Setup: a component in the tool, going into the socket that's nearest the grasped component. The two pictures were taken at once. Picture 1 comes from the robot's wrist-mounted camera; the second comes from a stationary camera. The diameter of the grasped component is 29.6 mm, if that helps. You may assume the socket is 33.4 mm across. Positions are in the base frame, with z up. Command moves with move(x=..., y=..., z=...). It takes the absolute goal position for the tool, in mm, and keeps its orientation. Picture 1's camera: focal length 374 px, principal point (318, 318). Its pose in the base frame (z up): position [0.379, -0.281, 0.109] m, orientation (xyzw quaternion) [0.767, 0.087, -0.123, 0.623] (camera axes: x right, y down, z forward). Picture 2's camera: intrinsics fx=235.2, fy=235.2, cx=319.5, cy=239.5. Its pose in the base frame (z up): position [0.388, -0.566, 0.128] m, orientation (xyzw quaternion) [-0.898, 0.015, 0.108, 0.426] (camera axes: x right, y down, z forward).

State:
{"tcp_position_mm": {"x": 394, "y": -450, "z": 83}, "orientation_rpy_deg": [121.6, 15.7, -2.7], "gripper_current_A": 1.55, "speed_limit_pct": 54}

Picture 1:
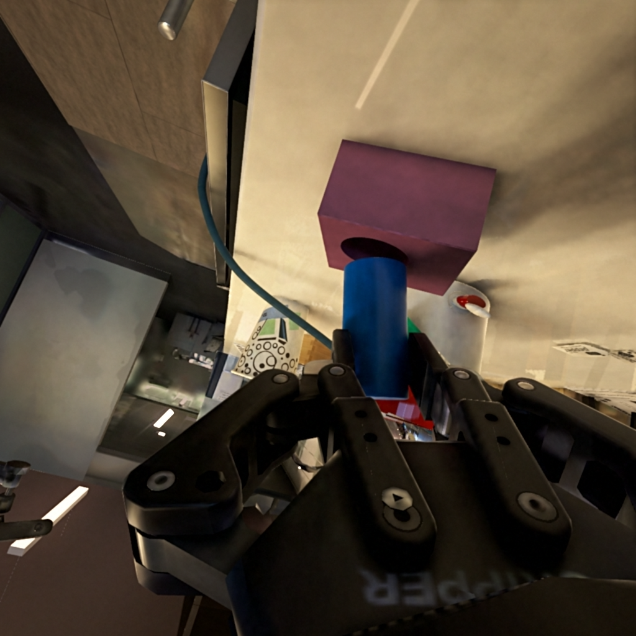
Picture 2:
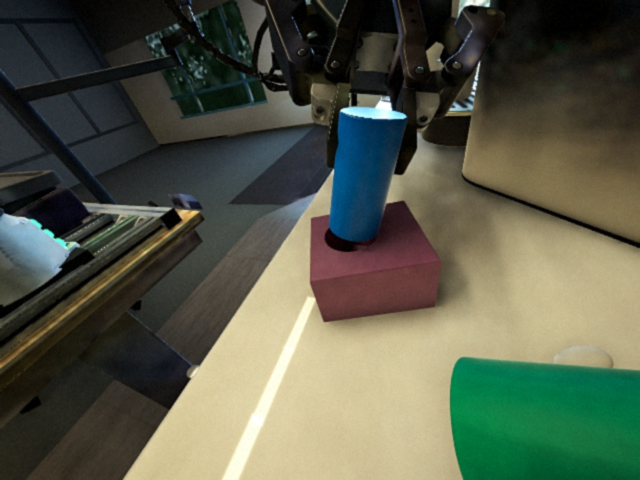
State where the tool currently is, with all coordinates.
{"x": 394, "y": -450, "z": 83}
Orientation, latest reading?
[121.6, 15.7, -2.7]
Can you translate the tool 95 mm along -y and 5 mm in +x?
move(x=399, y=-545, z=83)
